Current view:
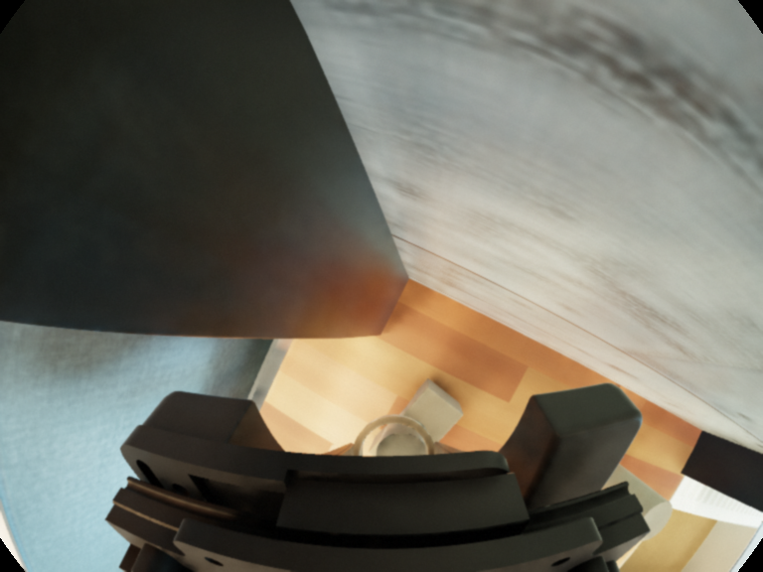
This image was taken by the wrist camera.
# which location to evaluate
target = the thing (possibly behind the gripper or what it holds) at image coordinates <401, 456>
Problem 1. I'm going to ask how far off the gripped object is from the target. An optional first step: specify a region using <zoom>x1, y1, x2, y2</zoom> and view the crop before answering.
<zoom>340, 380, 450, 490</zoom>
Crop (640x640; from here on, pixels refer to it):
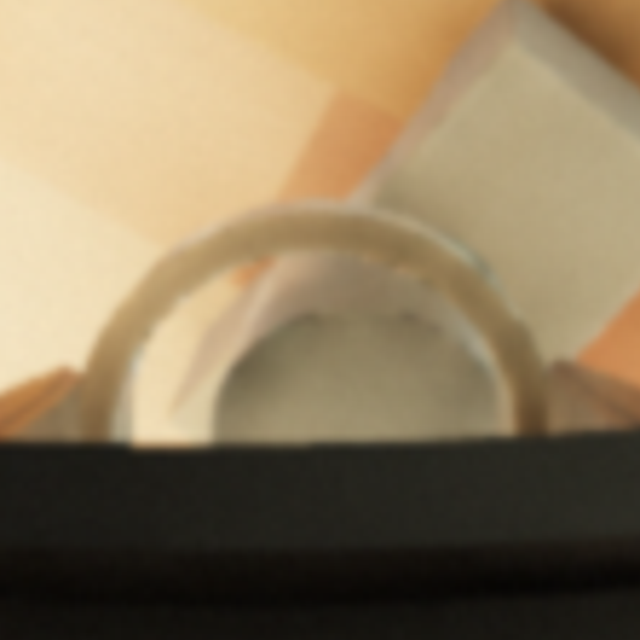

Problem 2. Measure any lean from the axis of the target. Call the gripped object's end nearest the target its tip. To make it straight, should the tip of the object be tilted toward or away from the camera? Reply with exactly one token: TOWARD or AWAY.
TOWARD

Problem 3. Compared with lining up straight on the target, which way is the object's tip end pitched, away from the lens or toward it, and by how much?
Away from the lens, 15°

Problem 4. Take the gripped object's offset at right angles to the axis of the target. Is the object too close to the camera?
Yes.

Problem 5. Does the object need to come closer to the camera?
No.
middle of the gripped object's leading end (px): (314, 414)
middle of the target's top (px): (360, 446)
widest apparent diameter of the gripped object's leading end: 444 px
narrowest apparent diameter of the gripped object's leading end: 418 px
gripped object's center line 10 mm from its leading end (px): (314, 434)
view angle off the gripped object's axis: 10 degrees
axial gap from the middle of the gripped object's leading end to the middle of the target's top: 5 mm
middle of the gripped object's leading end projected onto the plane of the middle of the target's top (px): (321, 390)
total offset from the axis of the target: 7 mm
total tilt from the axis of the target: 15 degrees
